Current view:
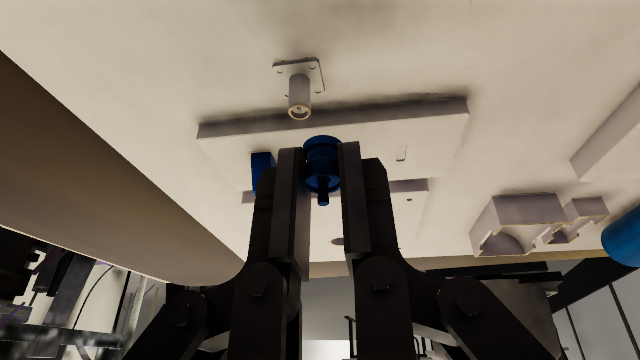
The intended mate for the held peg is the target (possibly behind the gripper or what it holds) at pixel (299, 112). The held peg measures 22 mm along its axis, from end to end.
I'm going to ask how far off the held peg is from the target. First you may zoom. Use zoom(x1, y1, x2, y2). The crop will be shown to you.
zoom(240, 70, 400, 230)
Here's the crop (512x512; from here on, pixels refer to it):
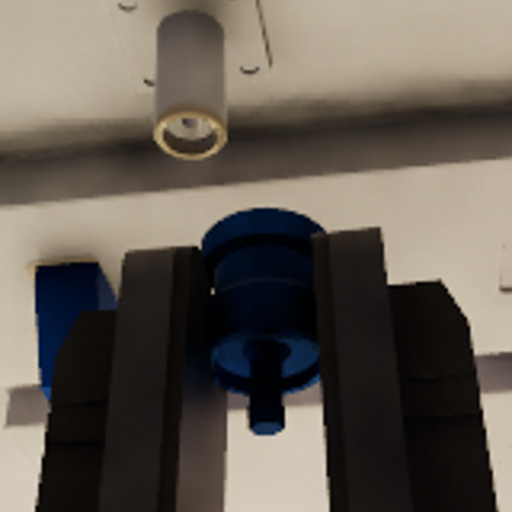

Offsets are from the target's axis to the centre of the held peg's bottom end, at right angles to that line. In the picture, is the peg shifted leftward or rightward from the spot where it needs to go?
It's shifted rightward.

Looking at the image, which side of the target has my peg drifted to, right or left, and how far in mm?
Right, 9 mm

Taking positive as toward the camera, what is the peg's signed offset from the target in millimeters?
-1 mm

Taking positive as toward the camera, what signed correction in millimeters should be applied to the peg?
+1 mm

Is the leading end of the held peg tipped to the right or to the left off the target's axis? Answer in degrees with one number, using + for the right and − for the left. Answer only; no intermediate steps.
0
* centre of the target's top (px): (189, 137)
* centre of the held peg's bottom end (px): (266, 244)
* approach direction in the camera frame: [0.00, -0.87, 0.49]
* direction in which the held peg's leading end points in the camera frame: [0.00, -0.87, 0.50]
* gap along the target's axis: 13 mm
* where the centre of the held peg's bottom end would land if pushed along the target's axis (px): (265, 146)
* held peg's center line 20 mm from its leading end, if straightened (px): (268, 412)
